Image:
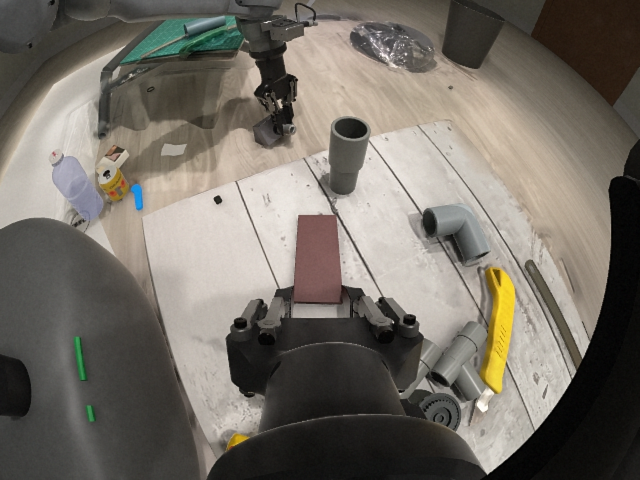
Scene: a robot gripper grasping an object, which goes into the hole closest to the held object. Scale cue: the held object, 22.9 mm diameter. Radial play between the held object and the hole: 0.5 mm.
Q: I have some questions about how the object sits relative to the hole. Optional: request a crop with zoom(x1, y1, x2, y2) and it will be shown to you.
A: zoom(240, 70, 340, 170)
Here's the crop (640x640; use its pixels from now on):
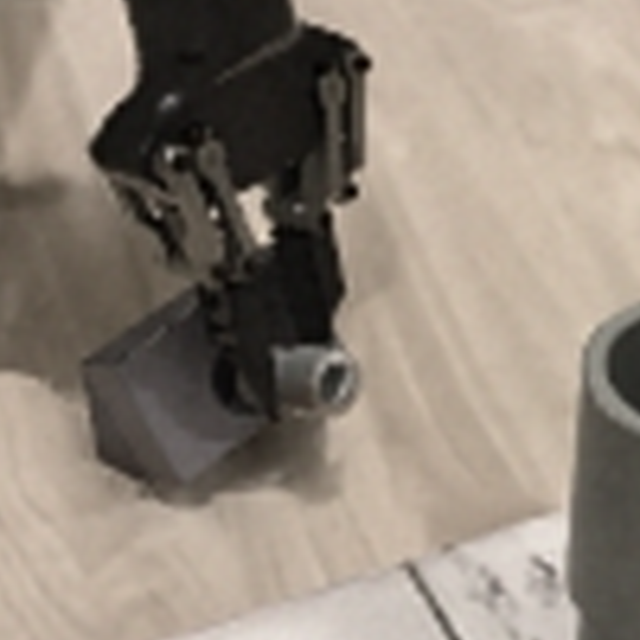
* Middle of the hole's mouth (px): (246, 377)
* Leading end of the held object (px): (258, 377)
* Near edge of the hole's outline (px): (215, 373)
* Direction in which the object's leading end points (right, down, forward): [-0.72, -0.34, 0.61]
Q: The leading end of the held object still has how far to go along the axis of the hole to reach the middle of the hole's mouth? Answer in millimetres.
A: Can't tell exactly from this far: roughly 0 to 26 mm. A closer look would help.
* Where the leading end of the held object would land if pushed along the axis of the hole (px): (255, 376)
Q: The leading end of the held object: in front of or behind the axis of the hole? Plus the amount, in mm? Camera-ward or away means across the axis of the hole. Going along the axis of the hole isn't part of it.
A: Hard to tell from this view: probably between 5.0 mm in front and 6.0 mm behind. I'd look again from closer, or from another side.
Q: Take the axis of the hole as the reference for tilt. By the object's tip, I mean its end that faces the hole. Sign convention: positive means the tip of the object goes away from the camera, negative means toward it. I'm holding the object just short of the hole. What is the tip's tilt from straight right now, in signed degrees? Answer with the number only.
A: -11
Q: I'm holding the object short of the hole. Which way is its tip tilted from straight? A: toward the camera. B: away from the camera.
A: A
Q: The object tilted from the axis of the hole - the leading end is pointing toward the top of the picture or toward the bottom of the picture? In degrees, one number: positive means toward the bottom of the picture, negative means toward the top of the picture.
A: 2
